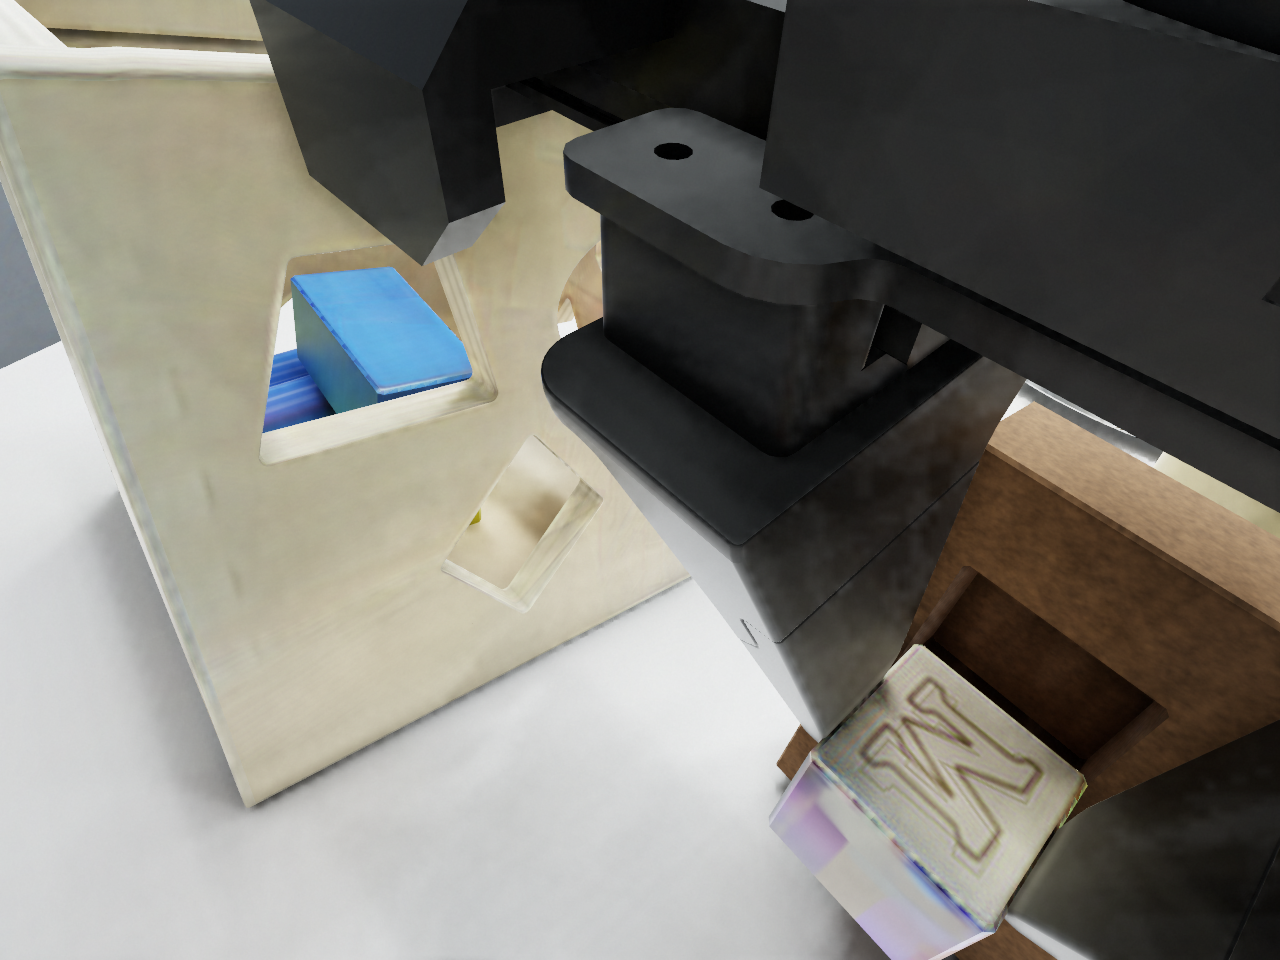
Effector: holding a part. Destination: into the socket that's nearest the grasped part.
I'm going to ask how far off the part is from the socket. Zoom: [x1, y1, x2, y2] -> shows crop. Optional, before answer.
[710, 330, 1280, 900]
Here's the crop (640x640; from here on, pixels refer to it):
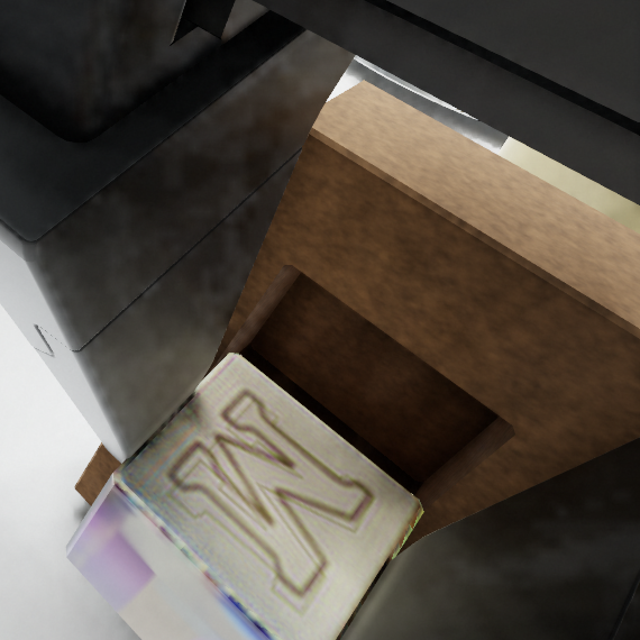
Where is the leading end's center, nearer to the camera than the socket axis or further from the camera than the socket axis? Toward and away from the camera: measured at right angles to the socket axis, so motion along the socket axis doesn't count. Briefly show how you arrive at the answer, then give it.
Leading end at [282, 464], socket at [332, 407]
Gap along the axis ≈ 5.5 mm
Pushed straight in, it lands at [299, 445]
Its miss has a component of 50.2 px further from the camera
Scale that way ≈ 4.91 px/mm
Offset = 50.2 / 4.91 = 10.2 mm
Final answer: further
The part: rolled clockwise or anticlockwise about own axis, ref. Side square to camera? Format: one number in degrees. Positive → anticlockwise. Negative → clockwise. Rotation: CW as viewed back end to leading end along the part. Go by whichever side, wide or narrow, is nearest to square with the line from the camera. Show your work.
Across its leading end, its midline runs from [201, 393] to [374, 543]
Square to the camera, that would run from [199, 396] to [376, 541]
So it's rolled about 3° clockwise
Final answer: -3
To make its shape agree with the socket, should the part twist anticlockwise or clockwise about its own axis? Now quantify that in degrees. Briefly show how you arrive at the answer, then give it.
Across its leading end, its midline runs from [201, 393] to [374, 543]
Matched to the socket, that would run from [200, 394] to [375, 542]
So it's rolled about 1° clockwise
Final answer: 1° anticlockwise
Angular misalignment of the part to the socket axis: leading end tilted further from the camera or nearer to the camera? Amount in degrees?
8° nearer
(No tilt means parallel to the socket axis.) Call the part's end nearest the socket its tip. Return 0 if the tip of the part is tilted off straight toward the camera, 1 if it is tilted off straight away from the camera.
0
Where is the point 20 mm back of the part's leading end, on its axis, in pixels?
[208, 554]
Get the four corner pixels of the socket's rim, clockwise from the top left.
[286, 261], [520, 430], [376, 549], [196, 390]
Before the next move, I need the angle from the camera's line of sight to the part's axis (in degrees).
54
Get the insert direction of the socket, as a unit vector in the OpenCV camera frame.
[0.75, -0.31, 0.59]
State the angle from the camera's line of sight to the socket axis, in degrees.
41
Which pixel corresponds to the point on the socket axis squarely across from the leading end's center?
[315, 426]
